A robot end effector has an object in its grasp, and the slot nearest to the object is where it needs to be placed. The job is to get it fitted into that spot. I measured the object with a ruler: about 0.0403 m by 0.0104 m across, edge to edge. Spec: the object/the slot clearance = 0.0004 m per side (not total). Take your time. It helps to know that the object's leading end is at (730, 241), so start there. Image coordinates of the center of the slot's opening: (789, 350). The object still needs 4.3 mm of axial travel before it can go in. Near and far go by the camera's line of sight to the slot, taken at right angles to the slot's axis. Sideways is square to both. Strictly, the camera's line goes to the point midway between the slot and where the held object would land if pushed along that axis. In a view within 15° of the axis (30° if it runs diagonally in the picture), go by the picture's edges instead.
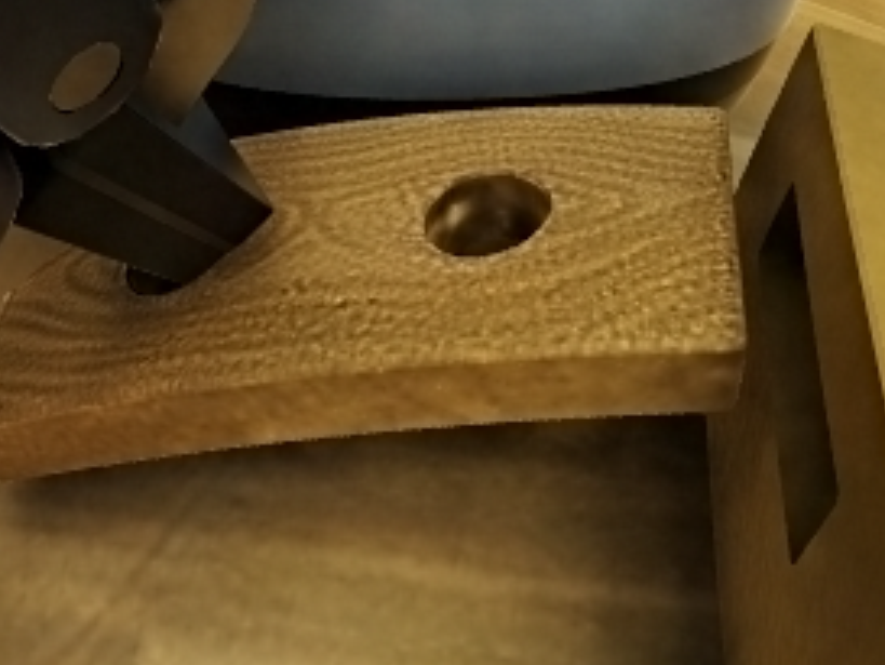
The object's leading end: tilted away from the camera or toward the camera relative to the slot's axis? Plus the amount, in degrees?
toward, 6°
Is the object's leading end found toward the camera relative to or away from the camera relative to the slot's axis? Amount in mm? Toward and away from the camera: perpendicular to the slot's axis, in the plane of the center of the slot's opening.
away, 15.7 mm
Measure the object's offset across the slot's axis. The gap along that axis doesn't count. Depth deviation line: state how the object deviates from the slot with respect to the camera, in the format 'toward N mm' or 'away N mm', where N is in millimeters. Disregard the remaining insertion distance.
away 15.7 mm
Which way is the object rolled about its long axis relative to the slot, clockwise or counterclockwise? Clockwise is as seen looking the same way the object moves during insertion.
clockwise
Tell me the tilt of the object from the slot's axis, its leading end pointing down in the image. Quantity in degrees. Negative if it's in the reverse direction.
-10
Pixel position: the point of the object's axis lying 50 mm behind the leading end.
(290, 267)
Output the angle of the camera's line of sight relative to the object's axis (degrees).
83°
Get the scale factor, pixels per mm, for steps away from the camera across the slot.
3.3
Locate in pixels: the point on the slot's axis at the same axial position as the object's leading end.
(747, 343)
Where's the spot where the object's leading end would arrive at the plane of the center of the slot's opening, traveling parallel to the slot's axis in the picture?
(767, 249)
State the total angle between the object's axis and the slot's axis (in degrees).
11°
